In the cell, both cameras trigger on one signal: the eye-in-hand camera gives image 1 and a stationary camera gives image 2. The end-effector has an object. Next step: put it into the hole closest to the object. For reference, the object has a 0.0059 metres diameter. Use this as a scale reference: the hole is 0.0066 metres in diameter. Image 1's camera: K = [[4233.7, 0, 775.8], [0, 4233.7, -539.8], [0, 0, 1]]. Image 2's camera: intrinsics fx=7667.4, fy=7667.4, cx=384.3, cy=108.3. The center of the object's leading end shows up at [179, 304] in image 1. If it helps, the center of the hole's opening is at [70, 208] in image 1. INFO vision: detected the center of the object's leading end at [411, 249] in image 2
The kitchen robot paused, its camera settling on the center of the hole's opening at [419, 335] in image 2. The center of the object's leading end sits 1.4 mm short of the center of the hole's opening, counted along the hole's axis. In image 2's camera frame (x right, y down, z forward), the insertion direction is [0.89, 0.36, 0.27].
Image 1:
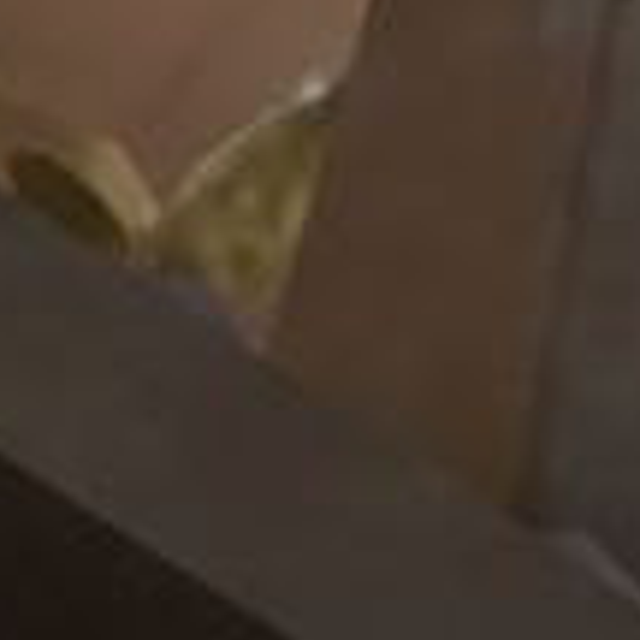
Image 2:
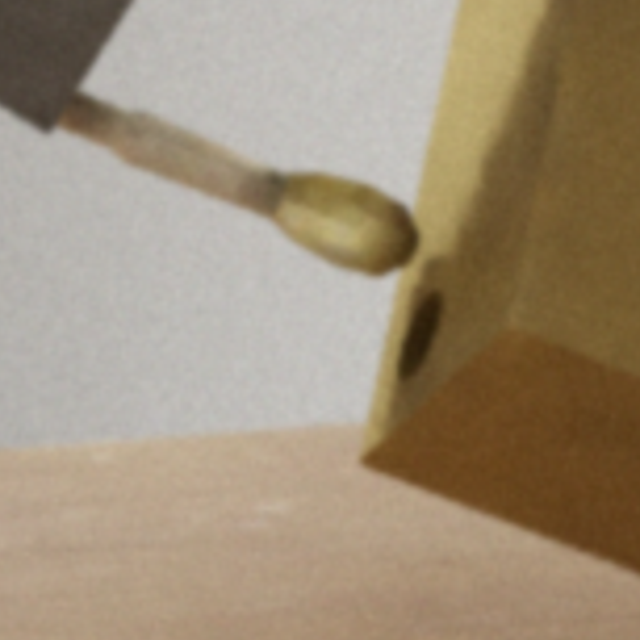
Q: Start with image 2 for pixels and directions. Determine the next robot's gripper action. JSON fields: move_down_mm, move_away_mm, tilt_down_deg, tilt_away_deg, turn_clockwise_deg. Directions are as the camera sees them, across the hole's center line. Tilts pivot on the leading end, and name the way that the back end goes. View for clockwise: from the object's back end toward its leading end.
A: {"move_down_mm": 5.1, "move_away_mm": -4.5, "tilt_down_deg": 1, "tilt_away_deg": 5, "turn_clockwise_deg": 0}
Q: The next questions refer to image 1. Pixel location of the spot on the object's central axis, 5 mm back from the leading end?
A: [251, 209]
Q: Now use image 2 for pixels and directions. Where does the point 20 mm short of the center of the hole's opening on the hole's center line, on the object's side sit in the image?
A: [151, 229]
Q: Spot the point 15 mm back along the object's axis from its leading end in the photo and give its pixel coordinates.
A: [218, 170]
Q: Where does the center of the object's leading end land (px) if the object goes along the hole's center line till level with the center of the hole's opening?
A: [430, 257]
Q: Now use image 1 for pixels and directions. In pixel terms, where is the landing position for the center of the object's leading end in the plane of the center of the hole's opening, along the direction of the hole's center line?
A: [155, 330]
